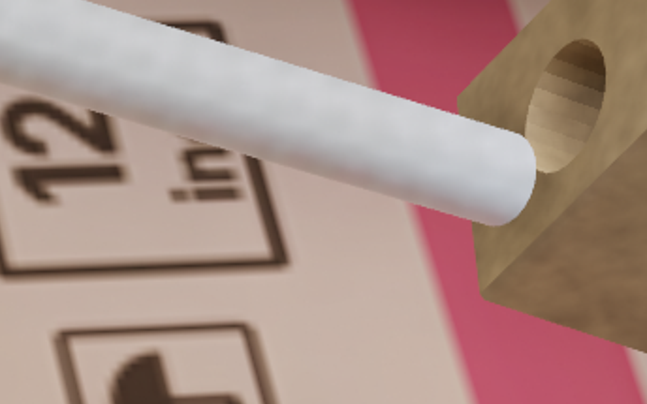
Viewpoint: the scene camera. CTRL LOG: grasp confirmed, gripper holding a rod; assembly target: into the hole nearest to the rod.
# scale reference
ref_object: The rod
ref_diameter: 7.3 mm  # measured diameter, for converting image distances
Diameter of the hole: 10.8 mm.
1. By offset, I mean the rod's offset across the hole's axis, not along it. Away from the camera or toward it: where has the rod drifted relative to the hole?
Toward it
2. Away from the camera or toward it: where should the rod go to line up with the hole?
Away from it
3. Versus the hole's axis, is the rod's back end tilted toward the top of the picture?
No
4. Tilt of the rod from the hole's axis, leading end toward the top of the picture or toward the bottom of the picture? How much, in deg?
Up, 2°
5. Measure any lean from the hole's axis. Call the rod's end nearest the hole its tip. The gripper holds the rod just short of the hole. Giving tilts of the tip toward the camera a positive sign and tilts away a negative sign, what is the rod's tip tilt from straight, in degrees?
-13°
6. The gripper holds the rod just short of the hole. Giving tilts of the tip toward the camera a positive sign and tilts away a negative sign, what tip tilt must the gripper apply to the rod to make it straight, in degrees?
+13°
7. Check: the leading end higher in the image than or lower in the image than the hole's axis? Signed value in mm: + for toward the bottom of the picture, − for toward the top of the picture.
6.9
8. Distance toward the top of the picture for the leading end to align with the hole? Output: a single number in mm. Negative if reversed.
6.9
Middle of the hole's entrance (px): (565, 105)
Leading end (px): (502, 179)
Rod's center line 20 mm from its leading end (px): (306, 120)
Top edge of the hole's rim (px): (588, 39)
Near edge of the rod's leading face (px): (532, 189)
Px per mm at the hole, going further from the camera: 6.4
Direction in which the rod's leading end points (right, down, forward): [0.67, 0.22, 0.70]
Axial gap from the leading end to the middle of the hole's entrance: 5.9 mm
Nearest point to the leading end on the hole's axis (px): (502, 83)
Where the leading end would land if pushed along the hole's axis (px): (565, 201)
